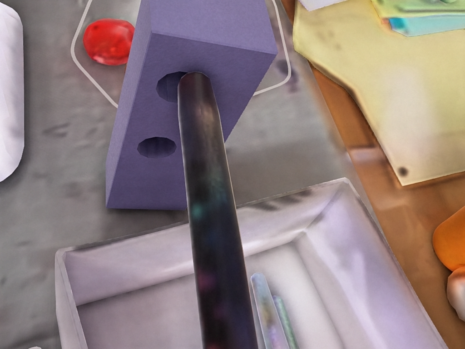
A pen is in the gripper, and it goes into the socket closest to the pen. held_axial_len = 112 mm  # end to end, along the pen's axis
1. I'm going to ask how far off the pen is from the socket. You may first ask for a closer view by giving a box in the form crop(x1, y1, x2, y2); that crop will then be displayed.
crop(50, 20, 280, 250)
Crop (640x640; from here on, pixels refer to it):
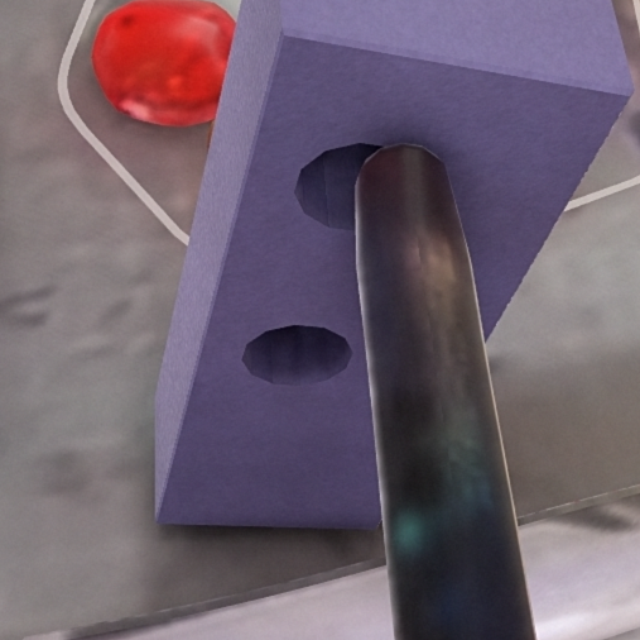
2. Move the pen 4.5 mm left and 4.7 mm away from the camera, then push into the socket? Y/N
Yes. It's already straight, so go ahead.
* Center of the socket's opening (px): [360, 189]
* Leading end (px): [400, 163]
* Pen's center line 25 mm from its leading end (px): [427, 363]
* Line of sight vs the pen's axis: 48°
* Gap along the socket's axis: 1.2 mm
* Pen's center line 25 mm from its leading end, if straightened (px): [425, 364]
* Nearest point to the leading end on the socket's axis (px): [361, 197]
